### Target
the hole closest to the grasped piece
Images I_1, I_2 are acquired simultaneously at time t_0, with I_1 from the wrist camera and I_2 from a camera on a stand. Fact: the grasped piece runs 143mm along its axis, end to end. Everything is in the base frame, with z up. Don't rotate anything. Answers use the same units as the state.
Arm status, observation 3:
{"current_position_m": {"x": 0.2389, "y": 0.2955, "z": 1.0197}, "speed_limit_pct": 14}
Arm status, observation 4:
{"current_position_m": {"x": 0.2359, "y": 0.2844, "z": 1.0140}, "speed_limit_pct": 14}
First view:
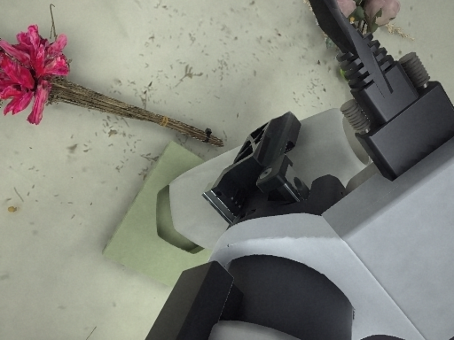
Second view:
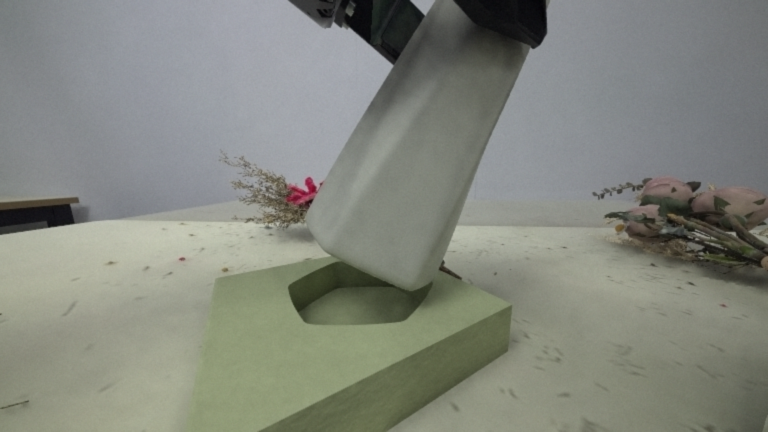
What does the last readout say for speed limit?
14%

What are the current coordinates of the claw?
{"x": 0.2359, "y": 0.2844, "z": 1.0140}

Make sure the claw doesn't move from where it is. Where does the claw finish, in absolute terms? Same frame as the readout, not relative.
{"x": 0.2359, "y": 0.2844, "z": 1.0140}

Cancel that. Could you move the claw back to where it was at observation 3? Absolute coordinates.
{"x": 0.2389, "y": 0.2955, "z": 1.0197}
